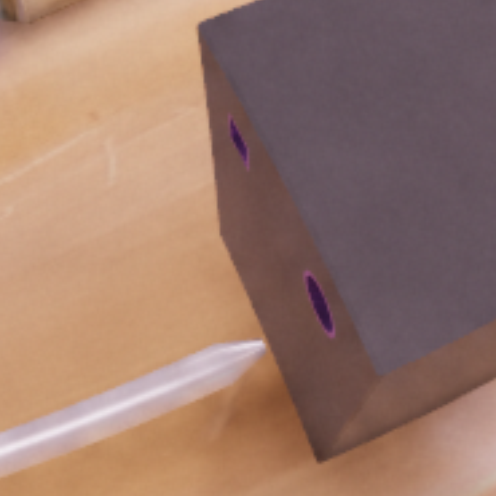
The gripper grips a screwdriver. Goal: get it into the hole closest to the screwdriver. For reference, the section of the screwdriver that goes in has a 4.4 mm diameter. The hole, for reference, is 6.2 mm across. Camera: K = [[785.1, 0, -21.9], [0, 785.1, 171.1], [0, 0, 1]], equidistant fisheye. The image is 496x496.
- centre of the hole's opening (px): (319, 304)
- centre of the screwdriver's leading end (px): (263, 345)
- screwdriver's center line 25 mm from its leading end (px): (34, 441)
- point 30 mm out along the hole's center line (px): (40, 413)
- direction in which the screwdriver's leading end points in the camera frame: [0.91, -0.41, -0.13]
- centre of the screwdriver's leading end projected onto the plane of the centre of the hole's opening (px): (324, 319)
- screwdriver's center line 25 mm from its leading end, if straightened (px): (31, 433)

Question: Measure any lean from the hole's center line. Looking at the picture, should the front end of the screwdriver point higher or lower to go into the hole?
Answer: lower

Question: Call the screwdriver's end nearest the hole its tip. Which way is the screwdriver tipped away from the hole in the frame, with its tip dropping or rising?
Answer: rising

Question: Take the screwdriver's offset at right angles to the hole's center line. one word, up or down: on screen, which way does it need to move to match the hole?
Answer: up
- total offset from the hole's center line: 2 mm
